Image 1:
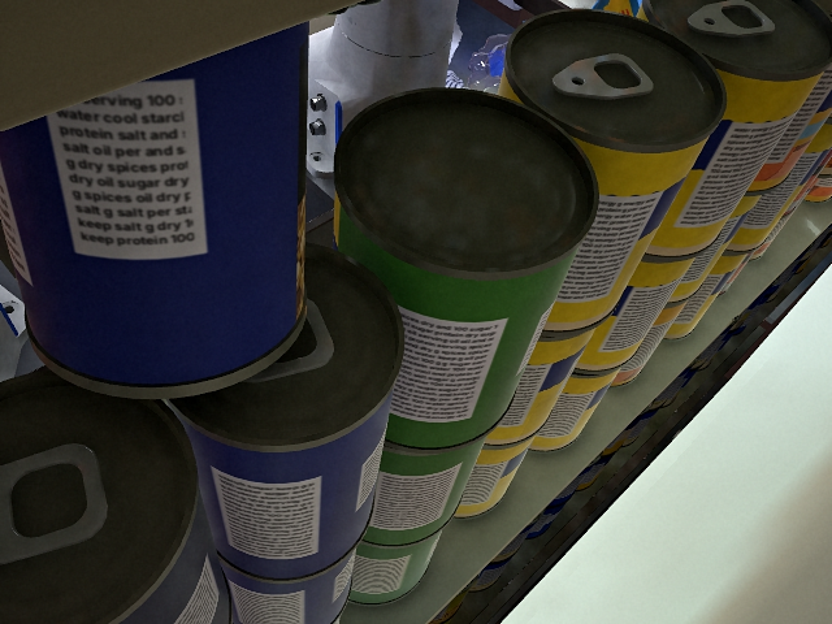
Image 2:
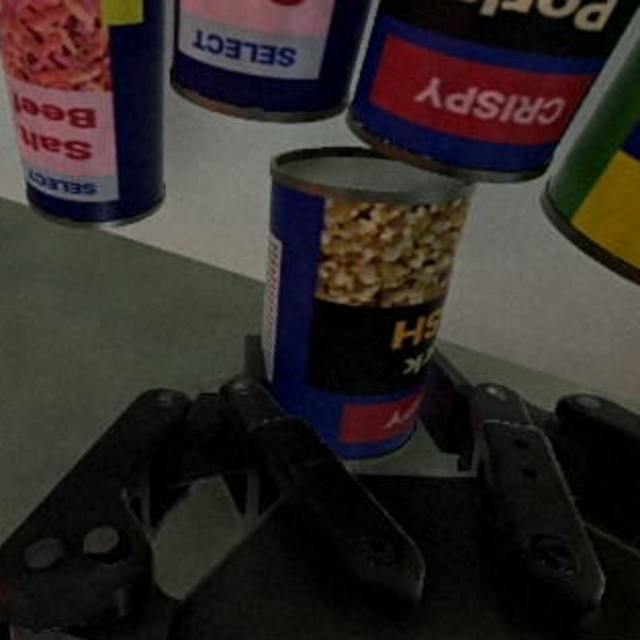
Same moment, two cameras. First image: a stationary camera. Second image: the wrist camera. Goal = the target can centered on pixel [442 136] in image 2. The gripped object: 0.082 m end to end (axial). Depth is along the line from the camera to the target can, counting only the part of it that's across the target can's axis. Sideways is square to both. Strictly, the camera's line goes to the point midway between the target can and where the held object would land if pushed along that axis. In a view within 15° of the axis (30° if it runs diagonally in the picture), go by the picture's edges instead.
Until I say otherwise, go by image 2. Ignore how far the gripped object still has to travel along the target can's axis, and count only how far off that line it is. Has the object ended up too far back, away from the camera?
No

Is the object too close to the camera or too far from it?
Too close

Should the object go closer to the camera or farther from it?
Farther

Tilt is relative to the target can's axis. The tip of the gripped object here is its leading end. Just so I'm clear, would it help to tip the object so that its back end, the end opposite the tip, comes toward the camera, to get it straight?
No

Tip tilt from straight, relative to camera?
11° away from the camera.

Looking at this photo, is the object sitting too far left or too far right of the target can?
It's sitting too far left.

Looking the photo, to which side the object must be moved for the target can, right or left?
Right

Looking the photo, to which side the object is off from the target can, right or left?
Left

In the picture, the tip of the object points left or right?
left
